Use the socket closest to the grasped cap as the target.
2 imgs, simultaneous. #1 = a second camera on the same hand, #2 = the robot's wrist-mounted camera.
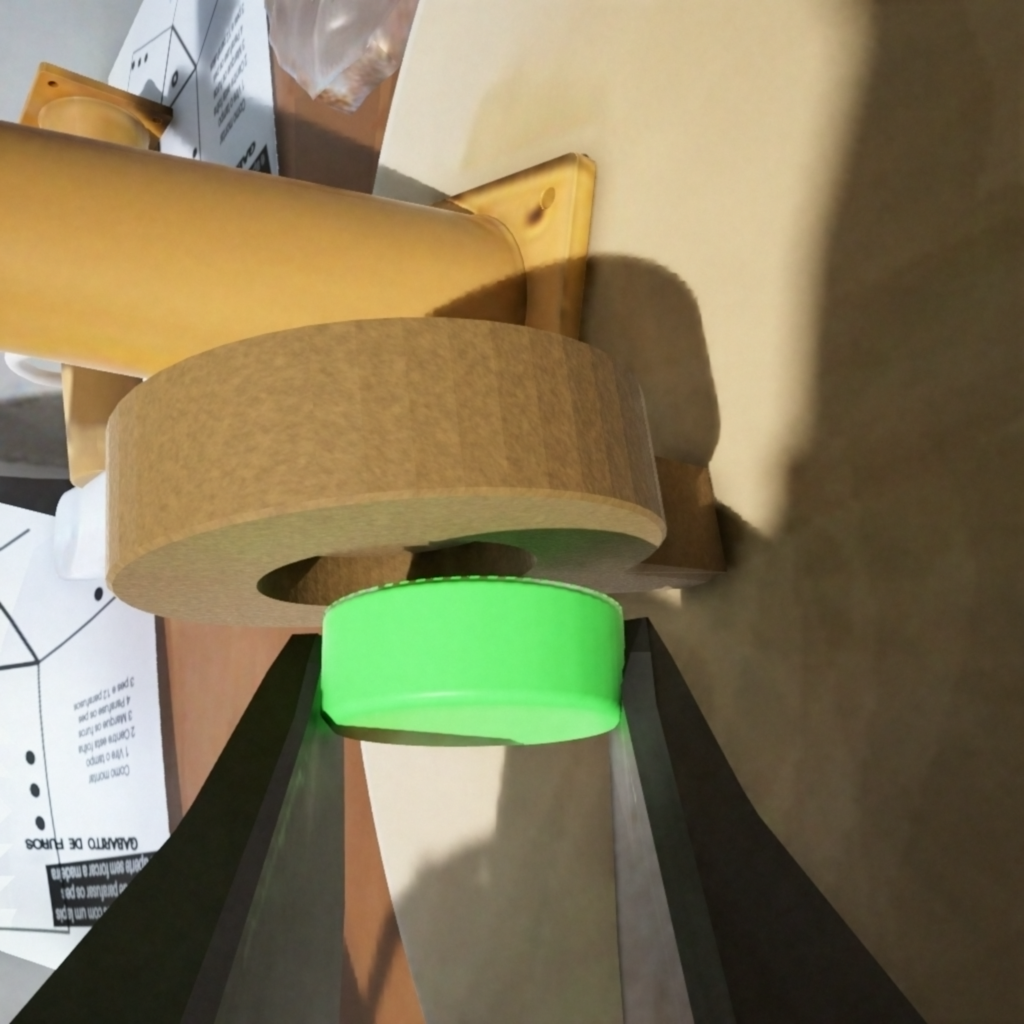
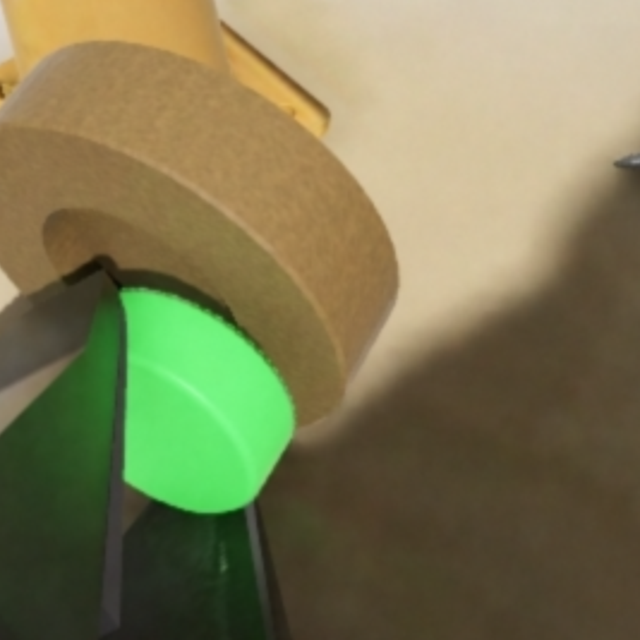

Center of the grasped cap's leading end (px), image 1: x=474, y=620
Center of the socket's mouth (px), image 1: x=399, y=577
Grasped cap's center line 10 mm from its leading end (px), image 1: x=475, y=711
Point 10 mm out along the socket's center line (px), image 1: x=406, y=657
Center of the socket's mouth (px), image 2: x=137, y=288
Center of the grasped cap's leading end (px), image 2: x=188, y=374
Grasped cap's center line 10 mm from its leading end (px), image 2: x=153, y=426
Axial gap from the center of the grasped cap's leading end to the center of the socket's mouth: 0.82 cm
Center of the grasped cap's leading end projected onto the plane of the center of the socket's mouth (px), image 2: x=216, y=331
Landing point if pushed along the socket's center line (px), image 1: x=466, y=550
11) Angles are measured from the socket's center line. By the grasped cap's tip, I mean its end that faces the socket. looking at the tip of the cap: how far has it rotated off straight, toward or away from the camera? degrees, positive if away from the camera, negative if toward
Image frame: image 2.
+7.9°
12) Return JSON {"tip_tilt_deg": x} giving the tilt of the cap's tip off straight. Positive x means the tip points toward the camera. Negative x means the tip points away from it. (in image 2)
{"tip_tilt_deg": -7.9}
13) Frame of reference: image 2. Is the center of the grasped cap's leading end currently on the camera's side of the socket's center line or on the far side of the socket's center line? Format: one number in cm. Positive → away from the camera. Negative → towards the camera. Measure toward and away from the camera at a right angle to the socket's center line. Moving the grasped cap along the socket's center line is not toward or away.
-0.32
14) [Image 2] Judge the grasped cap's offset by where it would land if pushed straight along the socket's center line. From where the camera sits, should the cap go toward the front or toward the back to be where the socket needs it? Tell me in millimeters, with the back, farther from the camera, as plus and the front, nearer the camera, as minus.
+3.2 mm
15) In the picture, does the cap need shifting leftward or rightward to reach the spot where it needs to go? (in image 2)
It needs shifting leftward.
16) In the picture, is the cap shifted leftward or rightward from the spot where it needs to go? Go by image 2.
It's shifted rightward.
